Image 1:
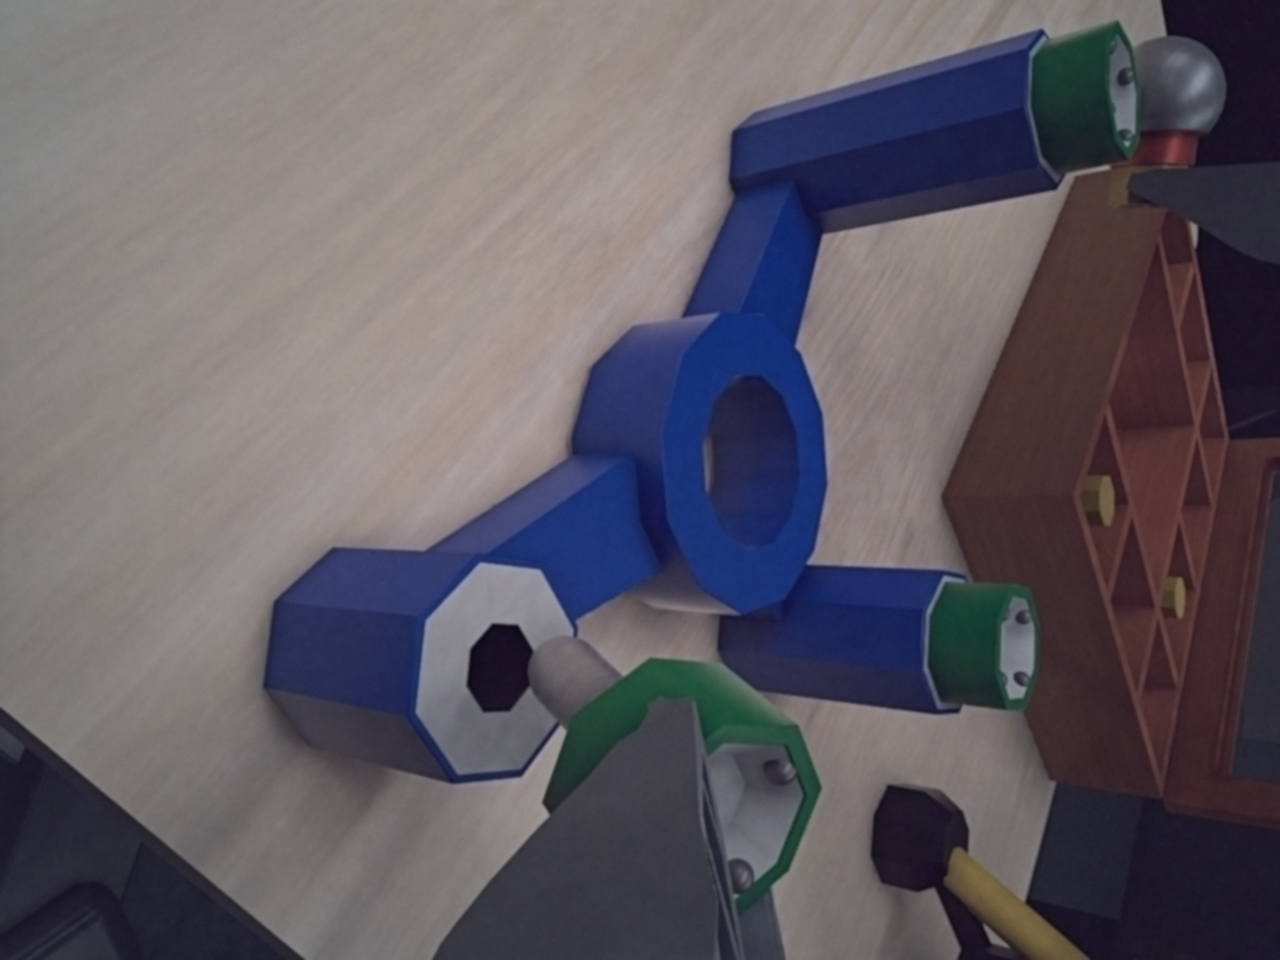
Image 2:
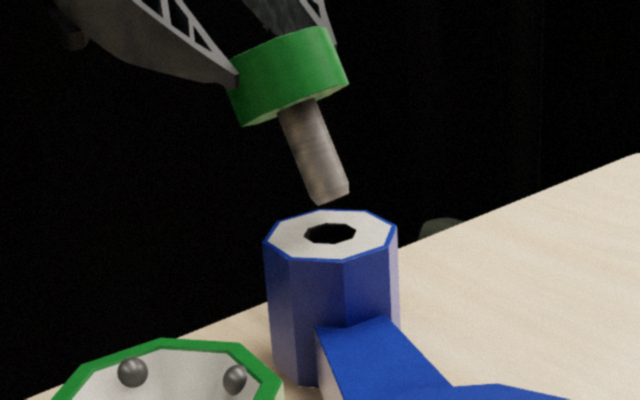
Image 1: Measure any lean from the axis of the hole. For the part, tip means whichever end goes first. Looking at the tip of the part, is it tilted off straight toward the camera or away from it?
Away
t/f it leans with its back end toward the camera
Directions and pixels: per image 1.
true
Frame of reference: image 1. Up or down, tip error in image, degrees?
Up 23°
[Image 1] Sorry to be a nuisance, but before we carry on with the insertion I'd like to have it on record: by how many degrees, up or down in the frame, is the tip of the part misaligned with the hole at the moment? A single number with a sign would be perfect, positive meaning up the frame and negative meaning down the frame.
+23°
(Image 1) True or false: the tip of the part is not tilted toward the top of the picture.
False
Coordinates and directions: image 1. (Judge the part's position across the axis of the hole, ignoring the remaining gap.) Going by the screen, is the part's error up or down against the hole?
The error is up on the screen.
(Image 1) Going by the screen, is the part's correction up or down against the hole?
The correction is down on the screen.
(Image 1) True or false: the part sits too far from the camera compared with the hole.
True
